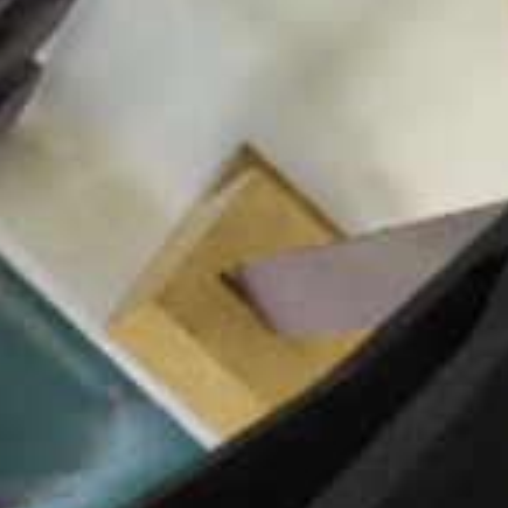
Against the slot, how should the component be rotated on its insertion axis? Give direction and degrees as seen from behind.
Anticlockwise 17°
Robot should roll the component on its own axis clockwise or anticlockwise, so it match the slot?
anticlockwise
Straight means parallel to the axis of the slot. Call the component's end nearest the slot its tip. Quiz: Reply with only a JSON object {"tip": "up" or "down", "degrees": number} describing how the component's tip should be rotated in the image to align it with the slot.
{"tip": "down", "degrees": 6}
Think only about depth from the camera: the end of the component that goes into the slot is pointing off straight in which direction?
Away from the camera
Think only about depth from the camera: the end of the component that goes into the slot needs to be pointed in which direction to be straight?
Toward the camera
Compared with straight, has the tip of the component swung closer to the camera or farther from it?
farther
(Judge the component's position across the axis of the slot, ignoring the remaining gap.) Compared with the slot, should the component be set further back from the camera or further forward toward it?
Further back
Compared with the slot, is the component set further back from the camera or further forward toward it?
Further forward
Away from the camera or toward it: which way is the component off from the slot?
toward
